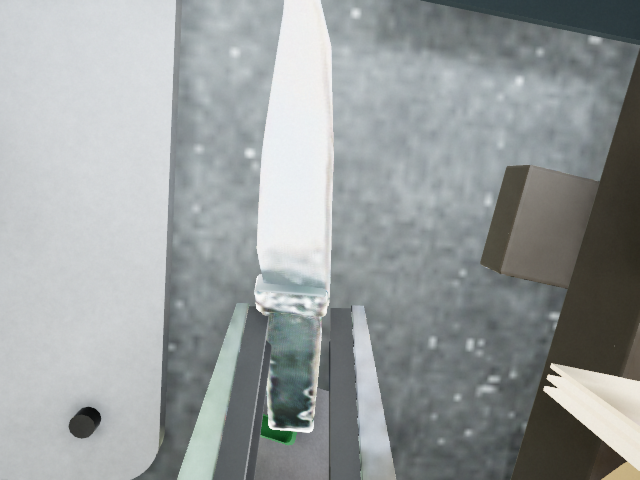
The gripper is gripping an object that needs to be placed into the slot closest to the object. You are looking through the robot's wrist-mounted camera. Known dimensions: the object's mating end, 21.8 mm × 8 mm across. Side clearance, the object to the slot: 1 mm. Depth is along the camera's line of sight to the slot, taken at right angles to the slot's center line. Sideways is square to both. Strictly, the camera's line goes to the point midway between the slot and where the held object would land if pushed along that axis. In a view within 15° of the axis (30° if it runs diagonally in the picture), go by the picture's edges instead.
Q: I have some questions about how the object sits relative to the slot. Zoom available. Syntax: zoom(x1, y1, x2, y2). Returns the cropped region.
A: zoom(180, 290, 370, 480)
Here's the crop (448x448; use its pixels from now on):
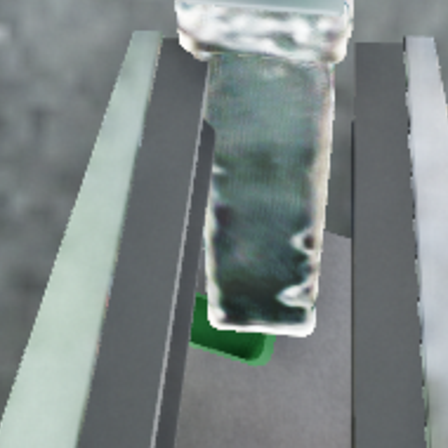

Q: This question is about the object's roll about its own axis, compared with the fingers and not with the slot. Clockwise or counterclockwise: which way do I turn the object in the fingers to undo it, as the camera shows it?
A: counterclockwise

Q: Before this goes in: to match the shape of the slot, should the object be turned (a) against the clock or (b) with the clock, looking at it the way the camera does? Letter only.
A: b

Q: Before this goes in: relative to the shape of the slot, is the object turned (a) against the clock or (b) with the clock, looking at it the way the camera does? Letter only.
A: a

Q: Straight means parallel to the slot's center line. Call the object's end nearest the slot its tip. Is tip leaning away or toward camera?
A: away

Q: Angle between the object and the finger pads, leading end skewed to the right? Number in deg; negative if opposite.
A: -2

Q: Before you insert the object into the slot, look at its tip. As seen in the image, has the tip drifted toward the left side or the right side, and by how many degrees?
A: The right side, 13 degrees
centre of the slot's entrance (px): (212, 324)
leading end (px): (262, 318)
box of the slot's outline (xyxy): [156, 291, 266, 359]
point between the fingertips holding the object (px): (283, 93)
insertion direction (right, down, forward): [-0.29, 0.70, 0.65]
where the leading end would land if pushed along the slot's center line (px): (248, 344)
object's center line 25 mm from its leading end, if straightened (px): (295, 259)
